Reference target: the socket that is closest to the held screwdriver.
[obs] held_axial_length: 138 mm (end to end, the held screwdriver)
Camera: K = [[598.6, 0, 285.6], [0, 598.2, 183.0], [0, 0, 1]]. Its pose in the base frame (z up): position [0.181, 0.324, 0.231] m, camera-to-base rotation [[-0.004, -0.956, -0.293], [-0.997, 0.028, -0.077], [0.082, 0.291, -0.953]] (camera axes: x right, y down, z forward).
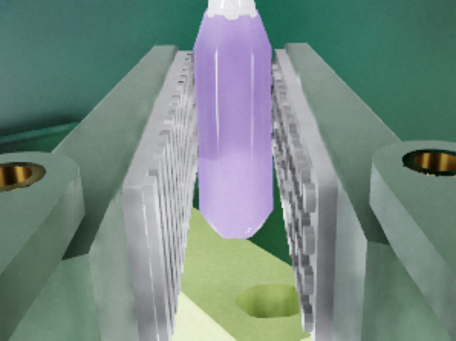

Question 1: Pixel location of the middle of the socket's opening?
[272, 300]
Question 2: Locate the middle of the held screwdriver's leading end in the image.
[236, 227]
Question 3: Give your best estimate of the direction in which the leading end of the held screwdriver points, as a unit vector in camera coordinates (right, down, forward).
[-0.02, 0.90, 0.44]
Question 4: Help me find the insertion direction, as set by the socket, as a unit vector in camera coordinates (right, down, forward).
[0.00, 0.96, 0.29]
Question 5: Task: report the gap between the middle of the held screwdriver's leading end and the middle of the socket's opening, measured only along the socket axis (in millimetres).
18.5
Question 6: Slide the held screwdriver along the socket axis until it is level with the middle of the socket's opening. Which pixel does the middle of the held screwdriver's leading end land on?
[239, 300]
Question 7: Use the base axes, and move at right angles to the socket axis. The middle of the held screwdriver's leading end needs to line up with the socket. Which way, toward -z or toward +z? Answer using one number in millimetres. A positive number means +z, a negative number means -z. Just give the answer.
0.5
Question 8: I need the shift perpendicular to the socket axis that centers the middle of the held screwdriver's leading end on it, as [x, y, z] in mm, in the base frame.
[0.0, -7.8, 0.5]
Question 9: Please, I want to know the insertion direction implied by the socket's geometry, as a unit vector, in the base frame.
[-1.00, 0.00, 0.00]
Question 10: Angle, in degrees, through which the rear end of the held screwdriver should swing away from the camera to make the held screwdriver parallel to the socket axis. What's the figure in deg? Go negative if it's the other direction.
9
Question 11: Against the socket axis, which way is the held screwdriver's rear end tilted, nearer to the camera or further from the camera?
Nearer
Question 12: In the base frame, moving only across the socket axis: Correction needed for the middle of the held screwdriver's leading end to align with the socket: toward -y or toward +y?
-y
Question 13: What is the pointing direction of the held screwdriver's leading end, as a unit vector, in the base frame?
[-0.99, 0.01, -0.16]
